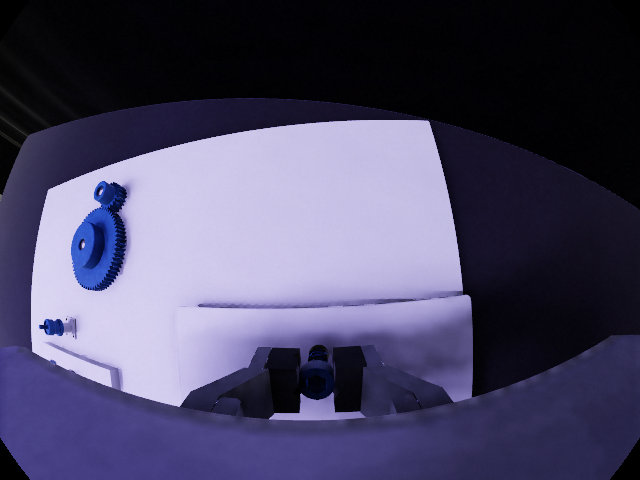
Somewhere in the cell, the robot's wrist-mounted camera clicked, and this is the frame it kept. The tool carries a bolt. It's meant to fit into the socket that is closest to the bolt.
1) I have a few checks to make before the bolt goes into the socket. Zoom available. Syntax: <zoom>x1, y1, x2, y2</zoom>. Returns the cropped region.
<zoom>270, 310, 370, 410</zoom>
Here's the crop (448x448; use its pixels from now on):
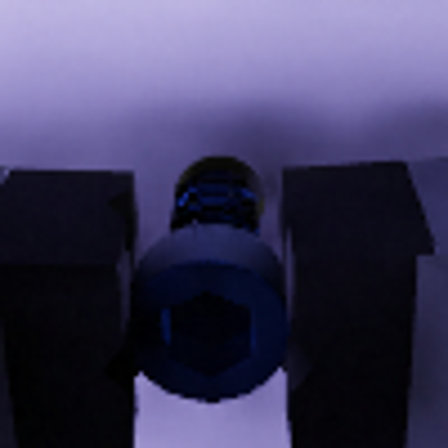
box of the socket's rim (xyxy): [176, 156, 264, 239]
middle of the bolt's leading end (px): (215, 205)
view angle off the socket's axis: 12 degrees
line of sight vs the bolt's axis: 21 degrees
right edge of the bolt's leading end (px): (257, 205)
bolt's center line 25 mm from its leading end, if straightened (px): (186, 270)
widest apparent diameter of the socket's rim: 89 px
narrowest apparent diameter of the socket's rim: 83 px
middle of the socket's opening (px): (219, 198)
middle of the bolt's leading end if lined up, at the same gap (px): (215, 209)
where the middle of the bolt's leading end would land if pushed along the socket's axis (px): (220, 194)
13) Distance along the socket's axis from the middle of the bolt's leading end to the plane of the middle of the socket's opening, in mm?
Can't tell exactly from nearly end-on: probably 0 to 8 mm. A look from the side would settle it.
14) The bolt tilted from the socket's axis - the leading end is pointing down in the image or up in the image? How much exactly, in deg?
up, 9 degrees
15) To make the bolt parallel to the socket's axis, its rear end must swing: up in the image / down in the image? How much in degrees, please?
up, 9 degrees
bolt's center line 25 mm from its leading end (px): (209, 317)
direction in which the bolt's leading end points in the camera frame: [0.01, 0.09, 1.00]
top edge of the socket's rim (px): (219, 155)
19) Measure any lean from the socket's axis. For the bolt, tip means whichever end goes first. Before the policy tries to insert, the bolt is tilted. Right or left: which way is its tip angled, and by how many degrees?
Left, 4 degrees
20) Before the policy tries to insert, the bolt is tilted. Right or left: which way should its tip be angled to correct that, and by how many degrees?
Right, 4 degrees
